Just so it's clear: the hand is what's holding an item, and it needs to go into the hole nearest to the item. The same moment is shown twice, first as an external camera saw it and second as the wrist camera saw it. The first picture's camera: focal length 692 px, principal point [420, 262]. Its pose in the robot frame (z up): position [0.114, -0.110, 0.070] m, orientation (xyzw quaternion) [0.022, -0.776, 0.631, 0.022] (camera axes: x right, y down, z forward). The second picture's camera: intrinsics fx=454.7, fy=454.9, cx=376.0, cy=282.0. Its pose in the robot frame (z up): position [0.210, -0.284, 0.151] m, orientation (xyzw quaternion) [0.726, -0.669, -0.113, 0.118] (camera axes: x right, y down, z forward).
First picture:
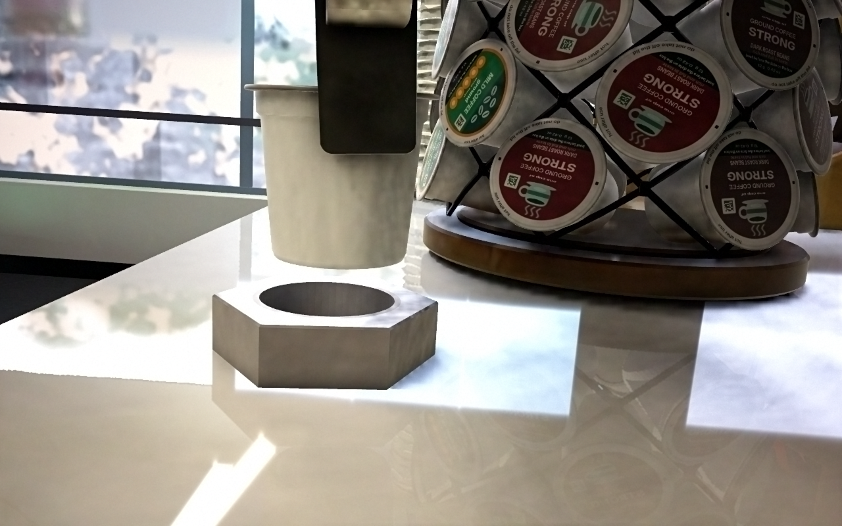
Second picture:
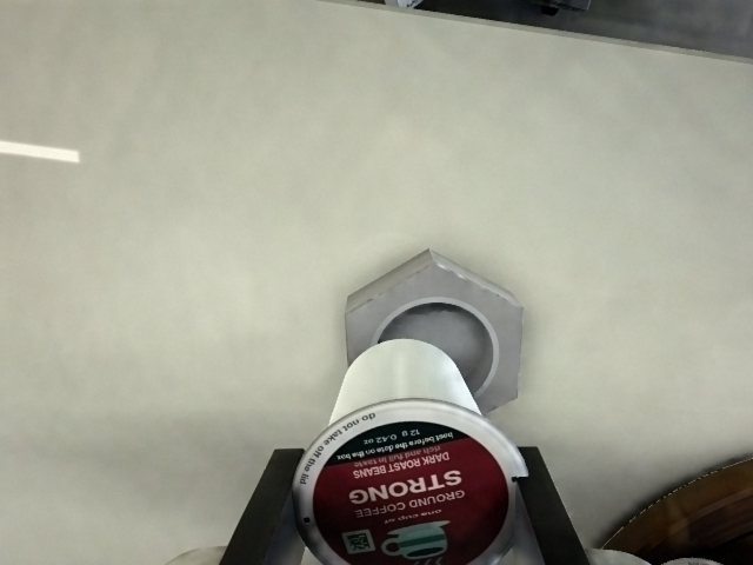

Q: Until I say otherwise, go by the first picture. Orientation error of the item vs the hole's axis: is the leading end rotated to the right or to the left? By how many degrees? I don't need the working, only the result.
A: right, 1°
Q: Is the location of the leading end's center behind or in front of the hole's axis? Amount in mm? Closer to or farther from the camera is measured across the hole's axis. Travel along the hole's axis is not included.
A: in front, 11.2 mm
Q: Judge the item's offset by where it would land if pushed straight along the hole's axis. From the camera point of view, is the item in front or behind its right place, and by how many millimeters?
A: In front, 11.2 mm
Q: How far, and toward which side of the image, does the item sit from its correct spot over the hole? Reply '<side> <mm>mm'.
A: right 2.9mm
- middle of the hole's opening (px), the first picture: [327, 297]
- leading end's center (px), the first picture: [339, 256]
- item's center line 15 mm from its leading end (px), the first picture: [340, 202]
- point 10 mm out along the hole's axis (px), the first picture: [328, 264]
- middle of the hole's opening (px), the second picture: [433, 358]
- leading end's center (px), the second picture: [402, 391]
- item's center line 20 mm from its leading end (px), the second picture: [405, 432]
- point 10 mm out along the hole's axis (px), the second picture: [437, 373]
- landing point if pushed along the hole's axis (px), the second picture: [400, 367]
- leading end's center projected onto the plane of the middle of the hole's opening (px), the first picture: [337, 308]
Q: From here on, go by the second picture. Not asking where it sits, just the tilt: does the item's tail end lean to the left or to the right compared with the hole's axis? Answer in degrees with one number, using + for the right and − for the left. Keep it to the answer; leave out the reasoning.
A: 0
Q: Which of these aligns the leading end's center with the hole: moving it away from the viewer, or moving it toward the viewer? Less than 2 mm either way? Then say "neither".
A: neither
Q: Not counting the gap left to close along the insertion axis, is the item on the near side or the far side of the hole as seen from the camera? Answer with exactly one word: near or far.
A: far
